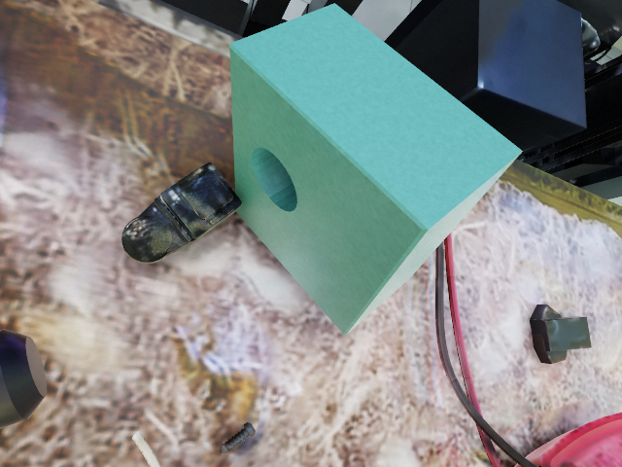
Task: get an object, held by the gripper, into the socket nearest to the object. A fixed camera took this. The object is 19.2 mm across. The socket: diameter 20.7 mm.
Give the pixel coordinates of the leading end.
(36, 366)
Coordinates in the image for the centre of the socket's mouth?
(273, 180)
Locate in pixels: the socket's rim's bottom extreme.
(292, 211)
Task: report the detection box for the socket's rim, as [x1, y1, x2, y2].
[252, 147, 297, 211]
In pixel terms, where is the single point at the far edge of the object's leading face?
(42, 360)
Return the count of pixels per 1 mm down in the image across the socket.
3.5
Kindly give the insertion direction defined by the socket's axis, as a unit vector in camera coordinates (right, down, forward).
[0.74, -0.52, 0.42]
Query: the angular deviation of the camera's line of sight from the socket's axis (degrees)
66
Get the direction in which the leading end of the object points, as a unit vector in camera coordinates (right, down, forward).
[0.85, -0.26, 0.45]
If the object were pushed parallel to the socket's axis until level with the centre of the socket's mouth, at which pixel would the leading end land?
(291, 203)
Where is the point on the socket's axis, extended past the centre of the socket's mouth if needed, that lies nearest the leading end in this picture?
(15, 333)
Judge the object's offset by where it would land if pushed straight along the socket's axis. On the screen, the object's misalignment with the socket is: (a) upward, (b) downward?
(b) downward
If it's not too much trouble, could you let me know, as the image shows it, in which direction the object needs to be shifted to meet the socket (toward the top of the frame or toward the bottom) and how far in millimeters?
Toward the top of the frame, 8 mm
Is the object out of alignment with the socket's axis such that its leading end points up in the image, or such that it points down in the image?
Down
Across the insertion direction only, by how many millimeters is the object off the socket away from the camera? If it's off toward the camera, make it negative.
-2 mm
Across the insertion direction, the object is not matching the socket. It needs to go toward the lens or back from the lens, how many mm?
Back from the lens, 2 mm.
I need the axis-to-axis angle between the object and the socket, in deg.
16
